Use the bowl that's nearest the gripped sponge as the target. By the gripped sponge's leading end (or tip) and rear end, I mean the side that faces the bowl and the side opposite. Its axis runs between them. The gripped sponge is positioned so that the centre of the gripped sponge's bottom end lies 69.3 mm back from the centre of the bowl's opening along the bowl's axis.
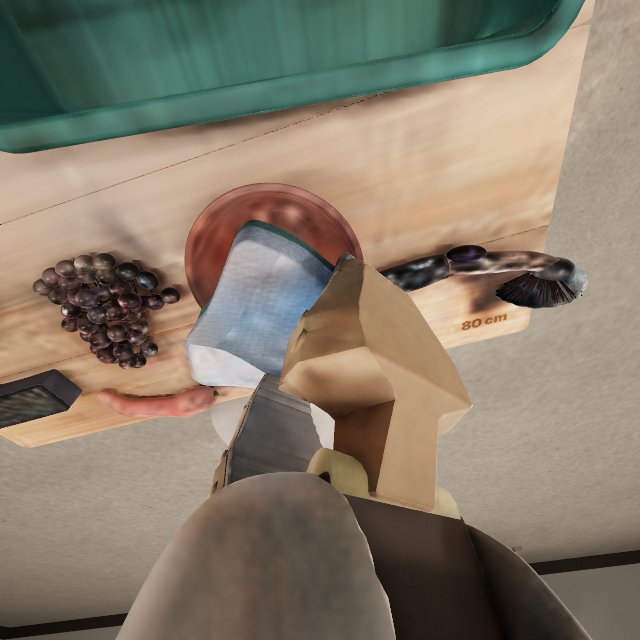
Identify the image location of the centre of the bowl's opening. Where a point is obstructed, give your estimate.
(277, 282)
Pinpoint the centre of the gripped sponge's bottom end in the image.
(315, 311)
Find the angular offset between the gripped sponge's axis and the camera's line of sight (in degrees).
36
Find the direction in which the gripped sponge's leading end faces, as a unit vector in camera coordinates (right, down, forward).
[-0.08, -0.61, 0.79]
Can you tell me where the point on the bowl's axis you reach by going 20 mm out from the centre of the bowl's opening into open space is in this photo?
(275, 294)
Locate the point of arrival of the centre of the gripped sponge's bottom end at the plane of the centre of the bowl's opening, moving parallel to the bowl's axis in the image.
(311, 262)
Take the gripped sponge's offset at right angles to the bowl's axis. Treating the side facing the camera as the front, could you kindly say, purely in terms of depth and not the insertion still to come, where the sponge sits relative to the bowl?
In front of it
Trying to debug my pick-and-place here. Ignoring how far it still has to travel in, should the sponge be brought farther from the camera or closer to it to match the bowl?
Farther
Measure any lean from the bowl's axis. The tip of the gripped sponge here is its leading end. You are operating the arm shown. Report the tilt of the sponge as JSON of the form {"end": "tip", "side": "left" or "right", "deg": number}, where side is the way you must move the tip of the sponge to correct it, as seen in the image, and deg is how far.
{"end": "tip", "side": "right", "deg": 2}
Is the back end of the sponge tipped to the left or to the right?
right
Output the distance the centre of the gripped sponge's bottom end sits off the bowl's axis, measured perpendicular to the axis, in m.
0.0339
